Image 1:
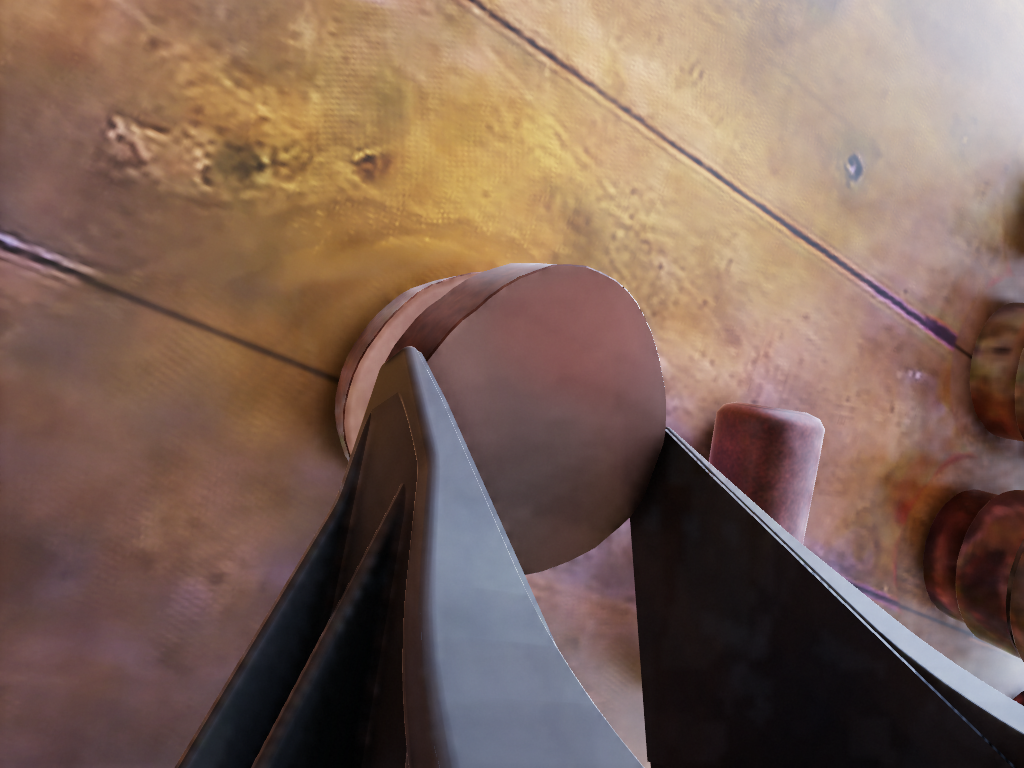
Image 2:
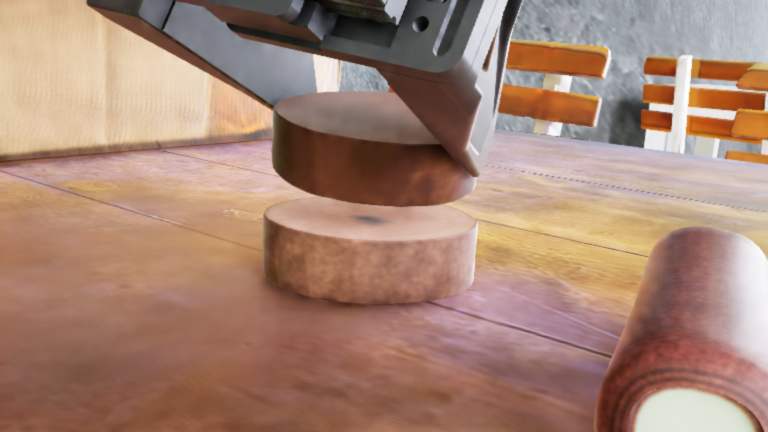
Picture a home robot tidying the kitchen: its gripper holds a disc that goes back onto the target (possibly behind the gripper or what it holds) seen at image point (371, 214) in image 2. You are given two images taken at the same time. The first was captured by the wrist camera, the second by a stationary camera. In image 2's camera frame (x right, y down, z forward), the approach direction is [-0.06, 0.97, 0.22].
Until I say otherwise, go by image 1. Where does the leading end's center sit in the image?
(505, 407)

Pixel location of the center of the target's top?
(481, 403)

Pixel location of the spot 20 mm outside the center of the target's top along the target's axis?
(513, 414)

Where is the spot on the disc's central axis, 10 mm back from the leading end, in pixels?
(525, 419)

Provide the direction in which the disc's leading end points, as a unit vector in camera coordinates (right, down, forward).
[-0.46, -0.22, 0.86]

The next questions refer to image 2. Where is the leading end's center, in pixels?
(375, 170)

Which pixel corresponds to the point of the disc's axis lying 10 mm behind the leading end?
(378, 140)

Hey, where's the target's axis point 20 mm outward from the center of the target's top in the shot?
(375, 153)

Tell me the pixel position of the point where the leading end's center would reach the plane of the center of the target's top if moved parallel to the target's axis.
(373, 214)

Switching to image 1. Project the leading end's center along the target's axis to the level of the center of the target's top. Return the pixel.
(483, 400)

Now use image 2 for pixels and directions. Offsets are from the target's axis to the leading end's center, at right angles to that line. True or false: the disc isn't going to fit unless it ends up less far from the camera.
True

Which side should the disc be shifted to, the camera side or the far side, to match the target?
The camera side, 0.7 mm.

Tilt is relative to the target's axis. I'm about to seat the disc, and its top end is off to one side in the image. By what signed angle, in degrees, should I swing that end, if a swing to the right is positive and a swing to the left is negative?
-2°

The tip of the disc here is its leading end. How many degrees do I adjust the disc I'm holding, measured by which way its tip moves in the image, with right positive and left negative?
2°

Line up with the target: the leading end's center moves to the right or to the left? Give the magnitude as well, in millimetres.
0.5 mm left

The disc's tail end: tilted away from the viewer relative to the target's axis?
No

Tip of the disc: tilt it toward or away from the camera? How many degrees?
Toward, 8°

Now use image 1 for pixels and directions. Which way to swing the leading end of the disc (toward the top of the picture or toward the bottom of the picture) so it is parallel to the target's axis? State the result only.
Down

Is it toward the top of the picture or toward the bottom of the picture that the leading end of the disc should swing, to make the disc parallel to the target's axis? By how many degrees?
6° down

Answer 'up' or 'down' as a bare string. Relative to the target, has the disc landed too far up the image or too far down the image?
up

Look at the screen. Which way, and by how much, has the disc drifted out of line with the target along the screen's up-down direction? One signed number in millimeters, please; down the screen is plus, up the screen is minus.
-0.8 mm
